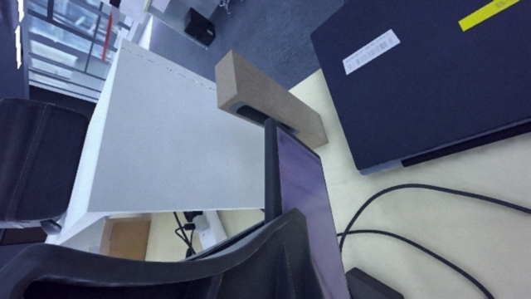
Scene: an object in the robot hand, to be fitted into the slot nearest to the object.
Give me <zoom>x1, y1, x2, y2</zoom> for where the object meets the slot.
<zoom>170, 60, 360, 250</zoom>
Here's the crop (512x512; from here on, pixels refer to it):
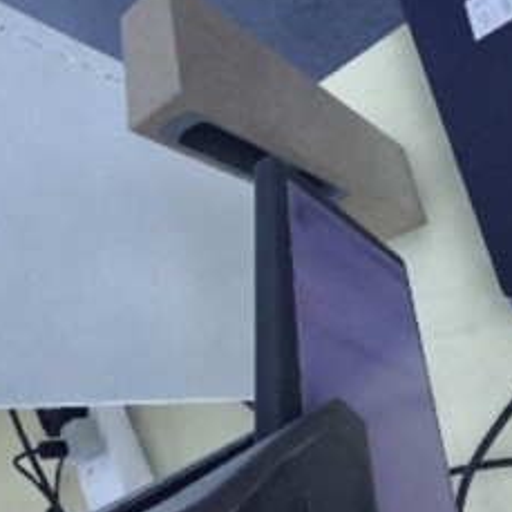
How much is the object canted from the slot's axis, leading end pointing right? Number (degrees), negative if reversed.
6
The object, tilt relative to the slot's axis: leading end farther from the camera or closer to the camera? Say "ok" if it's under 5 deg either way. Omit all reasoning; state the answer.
farther
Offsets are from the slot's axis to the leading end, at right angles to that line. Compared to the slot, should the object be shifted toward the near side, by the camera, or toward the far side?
Toward the far side, 9.0 mm.
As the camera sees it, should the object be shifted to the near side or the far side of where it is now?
the far side
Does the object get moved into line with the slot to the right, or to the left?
left
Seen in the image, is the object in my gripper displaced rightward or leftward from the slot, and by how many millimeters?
Rightward, 21.8 mm
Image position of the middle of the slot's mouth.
(268, 168)
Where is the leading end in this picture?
(337, 214)
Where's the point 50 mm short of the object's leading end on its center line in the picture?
(353, 340)
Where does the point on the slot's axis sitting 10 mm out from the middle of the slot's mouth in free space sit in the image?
(272, 190)
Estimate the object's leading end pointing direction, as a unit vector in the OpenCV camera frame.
[-0.01, -0.80, 0.60]
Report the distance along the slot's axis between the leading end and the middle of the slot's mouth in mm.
30.6 mm
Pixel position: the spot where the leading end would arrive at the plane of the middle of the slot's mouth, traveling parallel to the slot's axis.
(320, 144)
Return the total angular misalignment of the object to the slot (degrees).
16 deg
